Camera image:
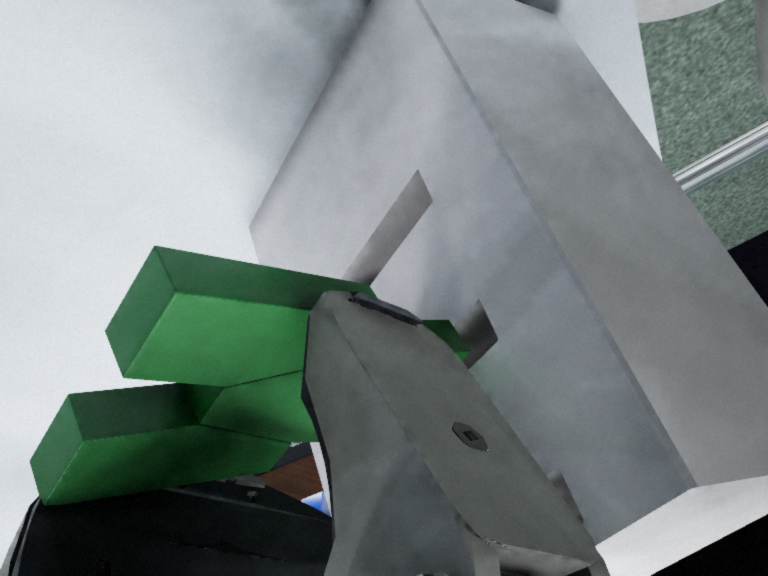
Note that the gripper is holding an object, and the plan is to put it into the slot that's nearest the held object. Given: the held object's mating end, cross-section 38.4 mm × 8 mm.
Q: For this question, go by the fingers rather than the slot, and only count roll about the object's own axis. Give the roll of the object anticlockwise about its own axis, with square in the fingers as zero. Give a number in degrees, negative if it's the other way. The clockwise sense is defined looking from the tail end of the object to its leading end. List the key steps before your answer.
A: Across its leading end, its midline runs from x=408, y=365 to x=429, y=397
Square in the fingers, that would run from x=410, y=363 to x=427, y=399
So it's rolled about 9° anticlockwise
Final answer: +9
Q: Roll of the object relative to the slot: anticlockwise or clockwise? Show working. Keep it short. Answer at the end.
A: Across its leading end, its midline runs from x=408, y=365 to x=429, y=397
Matched to the slot, that would run from x=410, y=363 to x=427, y=399
So it's rolled about 8° anticlockwise
Final answer: anticlockwise
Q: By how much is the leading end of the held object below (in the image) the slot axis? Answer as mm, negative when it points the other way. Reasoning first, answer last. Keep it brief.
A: Leading end at x=419, y=381, slot at x=431, y=378
Gap along the axis ≈ 3.3 mm
Pushed straight in, it lands at x=433, y=380
Its miss has a component of 2.4 px toward the bottom of the picture
Scale that way ≈ 5.25 px/mm
Offset = 2.4 / 5.25 = 0.5 mm
Final answer: +0.5
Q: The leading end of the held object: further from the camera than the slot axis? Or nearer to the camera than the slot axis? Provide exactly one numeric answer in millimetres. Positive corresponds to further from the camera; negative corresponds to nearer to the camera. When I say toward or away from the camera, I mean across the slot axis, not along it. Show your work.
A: Leading end at x=419, y=381, slot at x=431, y=378
Gap along the axis ≈ 3.3 mm
Pushed straight in, it lands at x=433, y=380
Its miss has a component of 1.4 px nearer to the camera
Scale that way ≈ 3.2 px/mm
Offset = 1.4 / 3.2 = 0.4 mm
Final answer: -0.4
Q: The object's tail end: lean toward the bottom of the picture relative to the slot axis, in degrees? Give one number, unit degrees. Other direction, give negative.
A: 0
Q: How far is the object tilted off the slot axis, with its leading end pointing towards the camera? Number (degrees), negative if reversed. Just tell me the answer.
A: -13
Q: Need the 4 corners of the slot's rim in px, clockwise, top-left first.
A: x=479, y=298, x=498, y=339, x=390, y=448, x=377, y=409
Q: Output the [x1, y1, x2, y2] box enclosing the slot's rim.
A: [377, 298, 498, 448]
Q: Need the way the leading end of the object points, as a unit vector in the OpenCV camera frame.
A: [0.68, 0.08, 0.73]
